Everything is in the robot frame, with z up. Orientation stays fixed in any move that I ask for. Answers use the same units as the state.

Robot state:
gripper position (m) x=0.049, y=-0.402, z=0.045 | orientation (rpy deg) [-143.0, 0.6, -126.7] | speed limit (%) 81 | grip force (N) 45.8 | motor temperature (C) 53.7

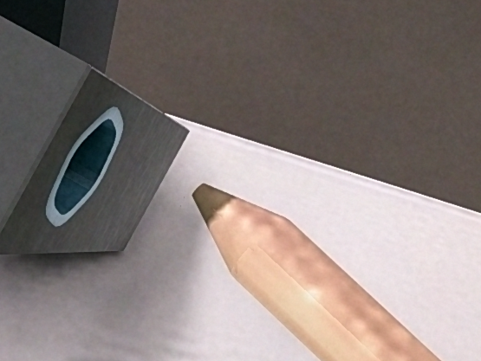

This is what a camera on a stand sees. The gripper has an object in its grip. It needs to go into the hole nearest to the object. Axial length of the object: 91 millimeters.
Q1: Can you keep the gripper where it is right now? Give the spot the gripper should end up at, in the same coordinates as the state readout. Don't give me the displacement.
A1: x=0.049, y=-0.402, z=0.045
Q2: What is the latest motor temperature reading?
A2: 53.7 C
